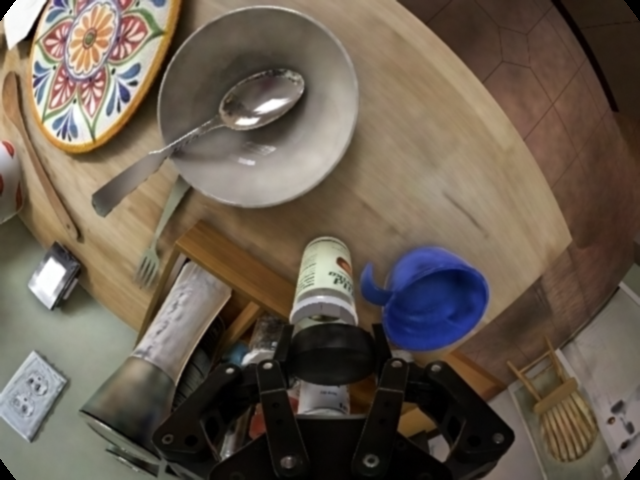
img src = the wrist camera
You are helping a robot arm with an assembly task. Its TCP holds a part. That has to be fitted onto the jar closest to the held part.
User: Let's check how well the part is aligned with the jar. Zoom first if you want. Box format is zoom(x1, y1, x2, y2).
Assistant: zoom(280, 240, 420, 380)
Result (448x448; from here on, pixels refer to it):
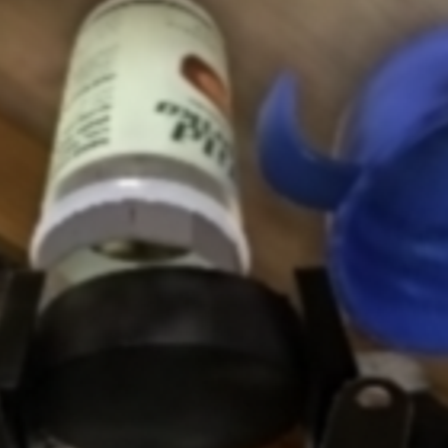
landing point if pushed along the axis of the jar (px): (169, 293)
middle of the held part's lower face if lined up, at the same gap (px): (134, 364)
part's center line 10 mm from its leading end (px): (168, 388)
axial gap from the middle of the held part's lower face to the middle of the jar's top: 13.5 mm
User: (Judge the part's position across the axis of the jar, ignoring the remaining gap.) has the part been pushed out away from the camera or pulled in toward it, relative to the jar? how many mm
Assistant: pulled in toward the camera, 6.6 mm
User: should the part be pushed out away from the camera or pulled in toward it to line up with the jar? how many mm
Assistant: pushed out away from the camera, 6.6 mm
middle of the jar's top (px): (136, 314)
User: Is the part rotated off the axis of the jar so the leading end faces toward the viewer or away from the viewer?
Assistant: toward
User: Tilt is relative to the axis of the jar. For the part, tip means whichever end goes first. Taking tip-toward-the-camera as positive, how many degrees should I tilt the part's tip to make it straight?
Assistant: -9 degrees
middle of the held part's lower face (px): (168, 343)
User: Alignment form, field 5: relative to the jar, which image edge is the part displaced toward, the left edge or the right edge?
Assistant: Right edge
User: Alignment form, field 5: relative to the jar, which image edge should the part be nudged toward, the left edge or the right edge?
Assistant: Left edge
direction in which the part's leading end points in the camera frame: [0.03, -0.58, 0.81]
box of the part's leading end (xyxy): [34, 263, 302, 404]
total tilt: 9°
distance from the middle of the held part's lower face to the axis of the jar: 9.2 mm
